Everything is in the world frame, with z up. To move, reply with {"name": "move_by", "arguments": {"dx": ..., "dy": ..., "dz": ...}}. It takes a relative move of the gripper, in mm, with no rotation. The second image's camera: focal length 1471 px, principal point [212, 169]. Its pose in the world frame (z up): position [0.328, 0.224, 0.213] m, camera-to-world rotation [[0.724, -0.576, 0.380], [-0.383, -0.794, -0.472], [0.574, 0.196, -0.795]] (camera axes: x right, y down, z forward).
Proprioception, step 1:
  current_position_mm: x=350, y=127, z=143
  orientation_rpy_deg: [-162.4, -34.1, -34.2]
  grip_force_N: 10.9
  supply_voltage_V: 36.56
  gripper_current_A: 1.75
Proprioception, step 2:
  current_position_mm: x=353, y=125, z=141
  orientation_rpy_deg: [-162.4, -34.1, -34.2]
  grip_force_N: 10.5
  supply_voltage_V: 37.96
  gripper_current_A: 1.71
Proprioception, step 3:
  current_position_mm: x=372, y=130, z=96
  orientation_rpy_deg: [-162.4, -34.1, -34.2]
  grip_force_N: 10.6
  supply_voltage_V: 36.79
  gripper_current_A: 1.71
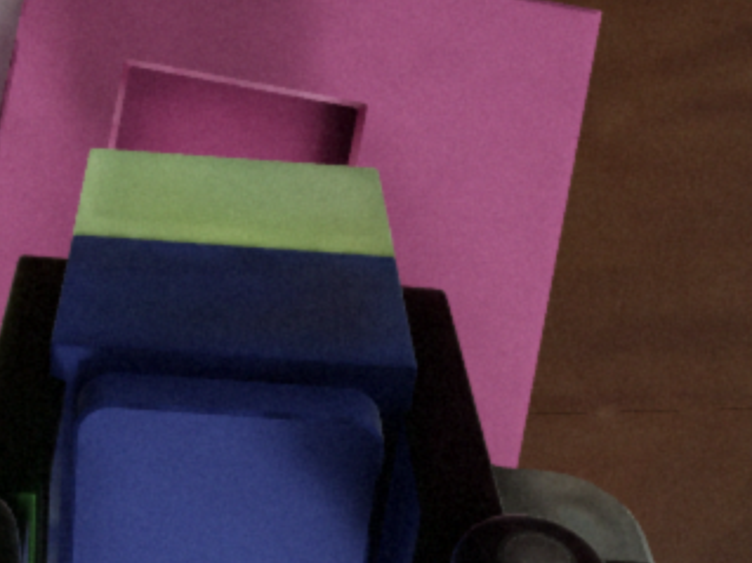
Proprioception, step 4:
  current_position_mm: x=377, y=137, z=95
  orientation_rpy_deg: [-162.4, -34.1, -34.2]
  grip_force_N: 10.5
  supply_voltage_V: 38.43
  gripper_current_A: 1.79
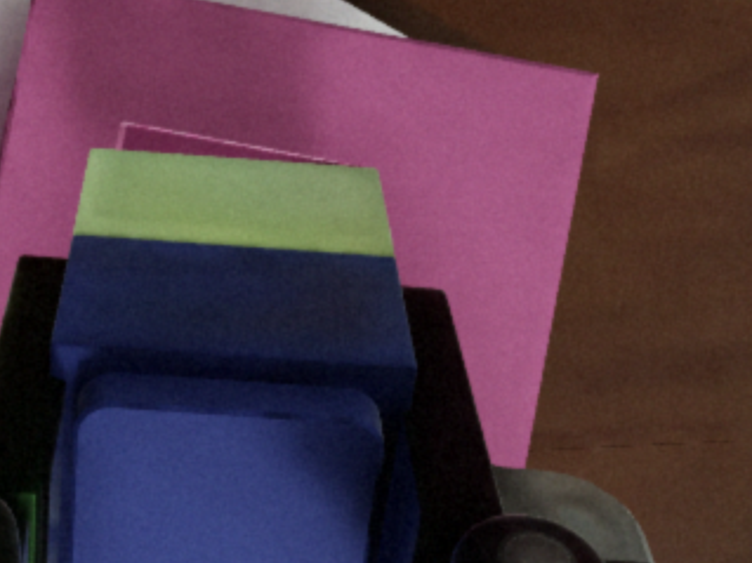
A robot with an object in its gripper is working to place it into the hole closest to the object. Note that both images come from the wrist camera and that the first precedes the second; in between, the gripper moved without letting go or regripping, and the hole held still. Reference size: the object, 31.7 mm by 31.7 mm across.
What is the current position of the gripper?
x=377, y=137, z=95
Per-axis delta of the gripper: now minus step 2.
x=24, y=12, z=-46
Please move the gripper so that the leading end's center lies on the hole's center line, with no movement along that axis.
{"name": "move_by", "arguments": {"dx": 0, "dy": 0, "dz": 0}}
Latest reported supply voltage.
38.43 V
